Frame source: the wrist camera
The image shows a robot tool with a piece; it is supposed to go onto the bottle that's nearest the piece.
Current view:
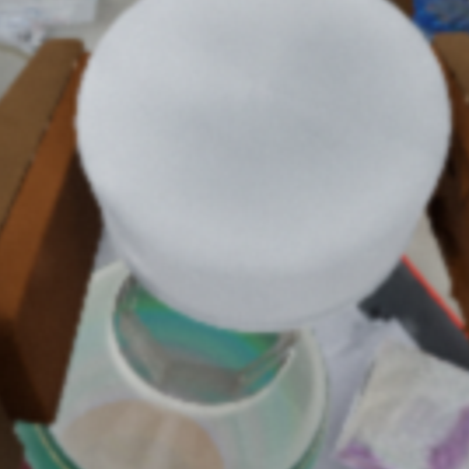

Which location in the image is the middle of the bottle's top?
(215,295)
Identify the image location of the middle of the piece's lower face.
(261,179)
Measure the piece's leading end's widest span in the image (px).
316
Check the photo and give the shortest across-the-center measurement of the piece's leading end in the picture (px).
279
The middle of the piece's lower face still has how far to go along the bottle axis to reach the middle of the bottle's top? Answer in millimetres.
30 mm
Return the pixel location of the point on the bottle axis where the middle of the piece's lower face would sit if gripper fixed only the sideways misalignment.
(264,166)
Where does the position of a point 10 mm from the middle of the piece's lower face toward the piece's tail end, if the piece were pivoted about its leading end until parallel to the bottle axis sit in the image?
(286,111)
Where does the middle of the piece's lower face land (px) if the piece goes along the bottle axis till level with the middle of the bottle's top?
(211,306)
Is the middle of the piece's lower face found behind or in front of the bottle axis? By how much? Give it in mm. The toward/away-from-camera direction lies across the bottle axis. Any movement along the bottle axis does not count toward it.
2 mm in front
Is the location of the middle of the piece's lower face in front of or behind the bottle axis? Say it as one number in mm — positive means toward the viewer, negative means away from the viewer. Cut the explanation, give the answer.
2
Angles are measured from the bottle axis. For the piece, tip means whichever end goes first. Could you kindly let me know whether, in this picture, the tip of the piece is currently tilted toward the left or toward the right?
The tip is tilted toward the right.
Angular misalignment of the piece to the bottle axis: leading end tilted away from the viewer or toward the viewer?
away
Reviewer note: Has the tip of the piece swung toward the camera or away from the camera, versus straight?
The tip has swung 14° away from the camera.
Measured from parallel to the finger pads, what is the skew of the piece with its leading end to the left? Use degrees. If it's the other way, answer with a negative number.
0
